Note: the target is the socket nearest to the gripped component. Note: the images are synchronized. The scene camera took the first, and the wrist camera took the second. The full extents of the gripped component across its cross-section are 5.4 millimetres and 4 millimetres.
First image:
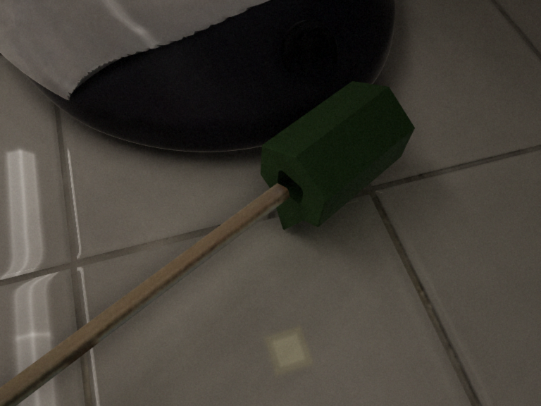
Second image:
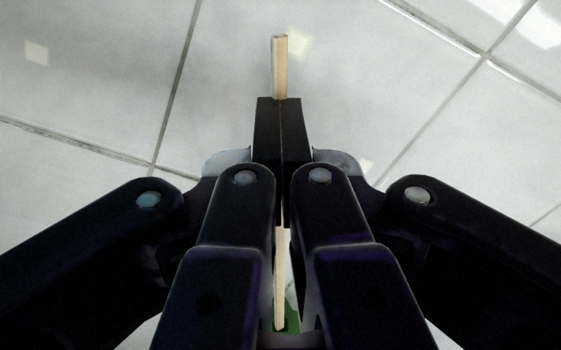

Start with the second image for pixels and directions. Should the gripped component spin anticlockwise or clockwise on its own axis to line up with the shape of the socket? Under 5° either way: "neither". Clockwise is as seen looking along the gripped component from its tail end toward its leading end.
clockwise
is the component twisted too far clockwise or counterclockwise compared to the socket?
counterclockwise
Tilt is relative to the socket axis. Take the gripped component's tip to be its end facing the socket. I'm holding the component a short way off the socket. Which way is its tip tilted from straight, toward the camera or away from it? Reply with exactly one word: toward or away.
away
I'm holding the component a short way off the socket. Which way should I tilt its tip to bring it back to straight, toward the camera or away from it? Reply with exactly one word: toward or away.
toward
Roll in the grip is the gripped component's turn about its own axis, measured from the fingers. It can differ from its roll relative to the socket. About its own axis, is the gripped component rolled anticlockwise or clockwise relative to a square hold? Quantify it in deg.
anticlockwise, 26°
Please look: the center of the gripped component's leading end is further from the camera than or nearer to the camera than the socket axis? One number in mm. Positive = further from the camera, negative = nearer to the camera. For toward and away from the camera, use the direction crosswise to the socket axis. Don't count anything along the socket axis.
-3
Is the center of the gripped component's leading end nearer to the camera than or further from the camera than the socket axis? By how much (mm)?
nearer, 3 mm
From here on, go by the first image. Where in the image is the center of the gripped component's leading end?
(283, 190)
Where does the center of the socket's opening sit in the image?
(290, 187)
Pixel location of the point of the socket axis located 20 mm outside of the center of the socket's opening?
(241, 224)
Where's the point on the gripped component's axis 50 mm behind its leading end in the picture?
(144, 294)
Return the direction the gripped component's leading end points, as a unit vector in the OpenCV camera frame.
[0.73, -0.55, 0.41]
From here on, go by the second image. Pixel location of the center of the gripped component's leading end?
(279, 326)
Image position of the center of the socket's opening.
(280, 324)
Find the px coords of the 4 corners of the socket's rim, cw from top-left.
(271, 318), (288, 317), (288, 331), (272, 332)
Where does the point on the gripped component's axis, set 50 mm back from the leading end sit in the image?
(279, 285)
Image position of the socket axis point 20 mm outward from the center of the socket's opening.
(280, 309)
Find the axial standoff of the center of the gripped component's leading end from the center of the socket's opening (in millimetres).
4 mm
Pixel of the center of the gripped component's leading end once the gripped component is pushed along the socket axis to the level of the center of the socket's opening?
(279, 329)
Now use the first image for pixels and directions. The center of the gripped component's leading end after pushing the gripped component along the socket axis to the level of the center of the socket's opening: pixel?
(292, 183)
